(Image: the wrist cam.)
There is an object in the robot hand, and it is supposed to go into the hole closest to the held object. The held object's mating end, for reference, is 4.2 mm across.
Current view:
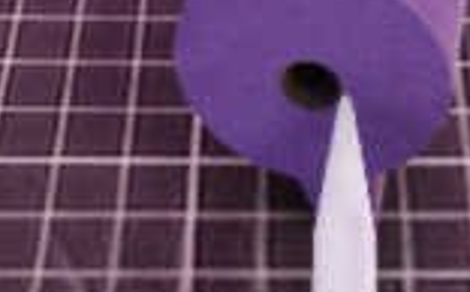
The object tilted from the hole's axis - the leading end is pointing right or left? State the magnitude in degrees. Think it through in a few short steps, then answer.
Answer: Leading end at [345, 97]
10 mm back along its center line: [345, 168]
If it were straight, that would be at [330, 164]
The difference has a component of 14.8 px right
At about 9.34 px/mm, that's 14.8 / 9.34 = 1.6 mm
Its tail end leans asin(1.6 / 10) = 9° that way, so its leading end points left
Final answer: Left, 9 deg
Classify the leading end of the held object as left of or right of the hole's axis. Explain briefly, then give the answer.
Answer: Leading end at [345, 97], hole at [310, 86]
Gap along the axis ≈ 0.8 mm
Pushed straight in, it lands at [346, 92]
Its miss has a component of 36.6 px right
Scale that way ≈ 8.89 px/mm
Offset = 36.6 / 8.89 = 4.1 mm
Final answer: Right
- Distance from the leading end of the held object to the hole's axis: 4.1 mm
